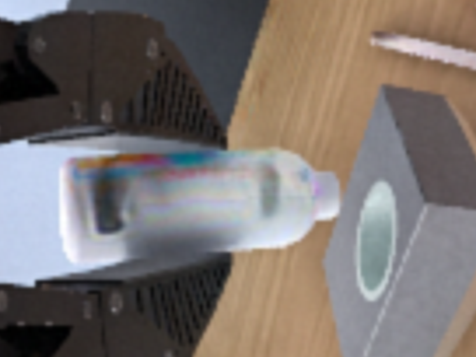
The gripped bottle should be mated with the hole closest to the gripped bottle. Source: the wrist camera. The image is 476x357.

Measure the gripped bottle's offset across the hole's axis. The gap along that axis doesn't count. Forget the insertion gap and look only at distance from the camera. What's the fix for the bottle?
Move it toward the camera.
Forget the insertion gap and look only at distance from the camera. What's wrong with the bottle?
Too far from the camera.
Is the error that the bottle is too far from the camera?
Yes
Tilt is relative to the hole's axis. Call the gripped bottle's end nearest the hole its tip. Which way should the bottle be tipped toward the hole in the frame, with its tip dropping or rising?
dropping
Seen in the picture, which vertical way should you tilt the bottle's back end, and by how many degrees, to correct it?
Up, 9.1°
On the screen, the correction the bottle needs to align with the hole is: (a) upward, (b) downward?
(b) downward
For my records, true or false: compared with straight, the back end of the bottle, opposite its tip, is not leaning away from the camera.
True
